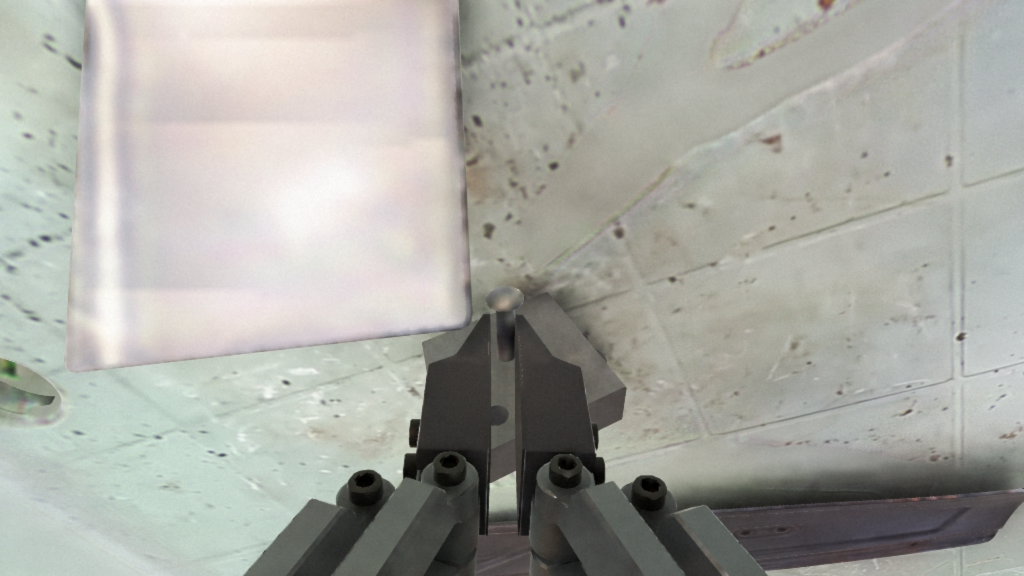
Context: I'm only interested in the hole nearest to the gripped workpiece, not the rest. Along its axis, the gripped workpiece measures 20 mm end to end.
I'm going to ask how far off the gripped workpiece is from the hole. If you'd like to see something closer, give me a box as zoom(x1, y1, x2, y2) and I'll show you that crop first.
zoom(360, 270, 560, 470)
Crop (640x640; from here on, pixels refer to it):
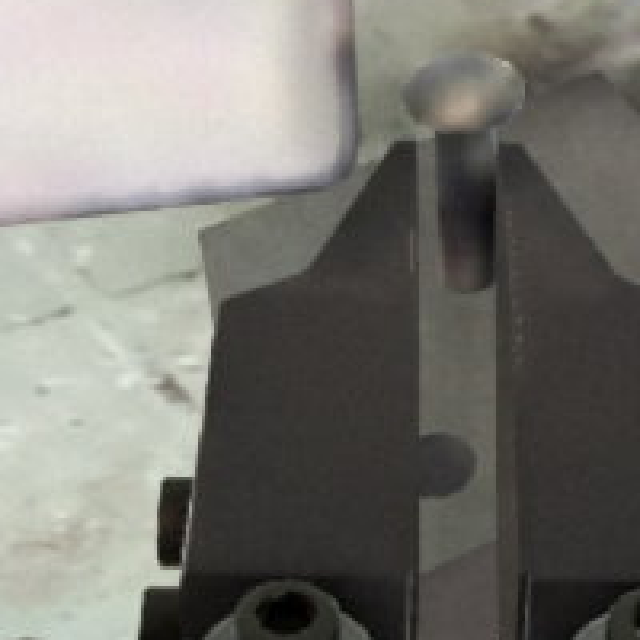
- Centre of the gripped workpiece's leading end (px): [469, 276]
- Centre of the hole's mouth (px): [436, 465]
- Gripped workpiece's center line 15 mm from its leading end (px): [465, 125]
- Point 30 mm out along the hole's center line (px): [422, 241]
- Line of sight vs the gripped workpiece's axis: 49.0°
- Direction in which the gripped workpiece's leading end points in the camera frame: [0.02, 0.81, 0.58]
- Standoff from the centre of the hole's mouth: 27.4 mm
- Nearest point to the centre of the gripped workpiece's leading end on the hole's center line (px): [423, 263]
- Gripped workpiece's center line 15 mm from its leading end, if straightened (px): [463, 146]
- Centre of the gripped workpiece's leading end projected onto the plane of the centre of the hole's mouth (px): [477, 478]

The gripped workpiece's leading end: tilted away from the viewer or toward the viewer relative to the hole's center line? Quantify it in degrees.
8.7° toward

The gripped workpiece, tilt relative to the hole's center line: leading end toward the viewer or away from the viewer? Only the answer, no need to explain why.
Toward

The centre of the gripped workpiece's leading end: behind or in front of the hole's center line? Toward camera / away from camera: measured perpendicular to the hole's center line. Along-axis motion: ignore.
In front

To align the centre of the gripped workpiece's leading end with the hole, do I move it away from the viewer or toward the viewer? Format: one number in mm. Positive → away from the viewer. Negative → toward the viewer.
1.6
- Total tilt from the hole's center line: 8.8°
